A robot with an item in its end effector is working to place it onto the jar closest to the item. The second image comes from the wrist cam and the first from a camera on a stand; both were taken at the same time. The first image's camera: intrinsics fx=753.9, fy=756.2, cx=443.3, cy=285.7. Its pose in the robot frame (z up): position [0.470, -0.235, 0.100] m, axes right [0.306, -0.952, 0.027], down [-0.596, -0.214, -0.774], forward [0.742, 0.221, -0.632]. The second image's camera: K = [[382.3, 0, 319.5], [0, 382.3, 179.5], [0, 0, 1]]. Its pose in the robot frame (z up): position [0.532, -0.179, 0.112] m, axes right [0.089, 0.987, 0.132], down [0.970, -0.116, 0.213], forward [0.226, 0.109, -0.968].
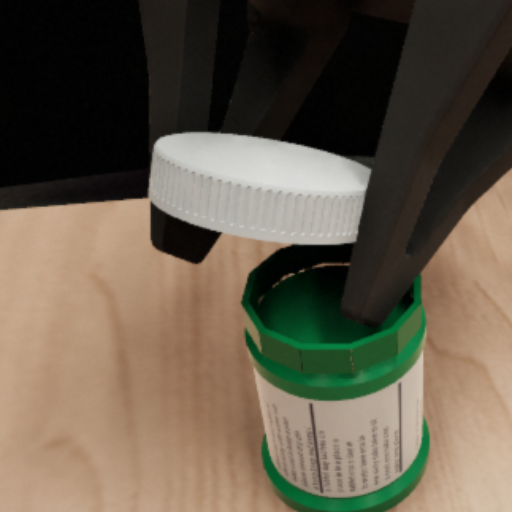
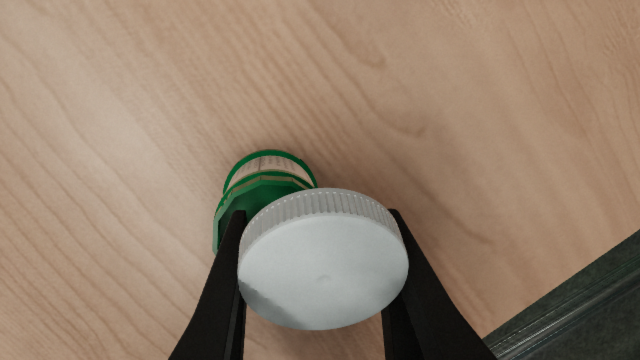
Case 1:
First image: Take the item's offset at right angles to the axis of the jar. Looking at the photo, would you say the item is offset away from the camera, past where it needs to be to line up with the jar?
Yes

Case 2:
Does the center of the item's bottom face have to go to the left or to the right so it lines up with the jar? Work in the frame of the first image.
Right

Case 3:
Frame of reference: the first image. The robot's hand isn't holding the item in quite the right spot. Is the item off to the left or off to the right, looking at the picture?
It's off to the left.

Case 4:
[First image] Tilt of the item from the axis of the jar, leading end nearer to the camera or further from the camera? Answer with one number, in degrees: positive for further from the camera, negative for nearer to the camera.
-18

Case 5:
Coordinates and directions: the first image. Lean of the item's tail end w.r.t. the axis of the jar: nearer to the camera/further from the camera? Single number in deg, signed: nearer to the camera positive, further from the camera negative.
-18

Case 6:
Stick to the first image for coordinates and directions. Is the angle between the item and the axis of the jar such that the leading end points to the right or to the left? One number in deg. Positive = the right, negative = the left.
-15

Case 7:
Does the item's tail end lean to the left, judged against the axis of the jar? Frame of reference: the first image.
No
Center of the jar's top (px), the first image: (333, 287)
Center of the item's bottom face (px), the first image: (266, 208)
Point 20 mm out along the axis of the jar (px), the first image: (326, 200)
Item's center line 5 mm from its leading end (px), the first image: (270, 181)
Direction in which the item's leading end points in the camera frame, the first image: [-0.21, 0.93, 0.31]
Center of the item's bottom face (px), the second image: (321, 252)
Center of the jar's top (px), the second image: (272, 237)
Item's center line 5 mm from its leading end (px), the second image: (322, 267)
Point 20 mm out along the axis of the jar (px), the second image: (273, 267)
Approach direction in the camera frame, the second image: [-0.13, -0.21, 0.97]
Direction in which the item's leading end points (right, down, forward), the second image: [-0.09, -0.58, 0.81]
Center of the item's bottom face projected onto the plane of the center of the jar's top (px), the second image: (313, 230)
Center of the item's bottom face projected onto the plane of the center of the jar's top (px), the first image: (276, 276)
